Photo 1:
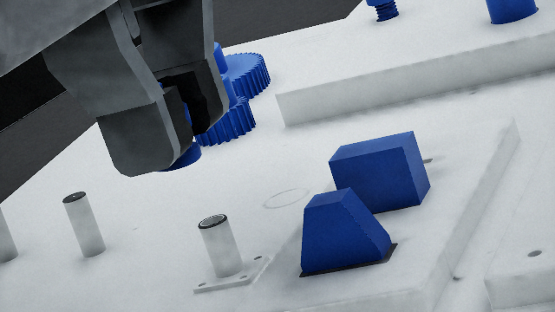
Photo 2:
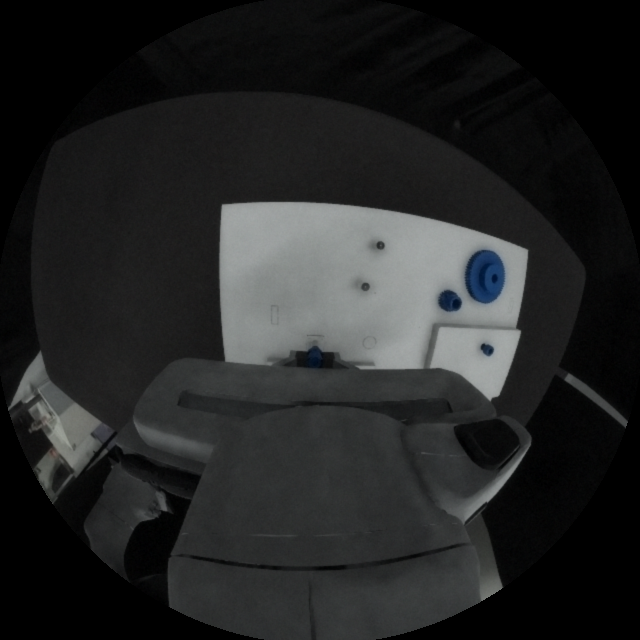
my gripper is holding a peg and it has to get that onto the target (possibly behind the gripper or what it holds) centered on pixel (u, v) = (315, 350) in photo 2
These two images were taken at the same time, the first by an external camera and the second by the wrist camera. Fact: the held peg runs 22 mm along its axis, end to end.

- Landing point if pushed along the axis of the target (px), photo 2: [314, 346]
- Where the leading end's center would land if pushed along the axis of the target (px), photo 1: [198, 224]
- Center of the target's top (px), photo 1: [212, 220]
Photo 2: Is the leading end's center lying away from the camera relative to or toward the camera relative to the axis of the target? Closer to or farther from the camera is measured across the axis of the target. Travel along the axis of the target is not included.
Toward
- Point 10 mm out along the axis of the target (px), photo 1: [200, 186]
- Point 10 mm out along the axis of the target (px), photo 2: [315, 354]
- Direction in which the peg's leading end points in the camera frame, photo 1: [0.24, 0.93, 0.28]
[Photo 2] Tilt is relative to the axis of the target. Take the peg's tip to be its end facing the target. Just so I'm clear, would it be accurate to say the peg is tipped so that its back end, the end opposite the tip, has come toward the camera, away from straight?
No
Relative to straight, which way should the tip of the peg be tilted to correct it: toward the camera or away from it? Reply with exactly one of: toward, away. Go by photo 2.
away
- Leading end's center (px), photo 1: [176, 162]
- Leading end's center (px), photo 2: [314, 354]
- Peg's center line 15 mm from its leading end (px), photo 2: [314, 363]
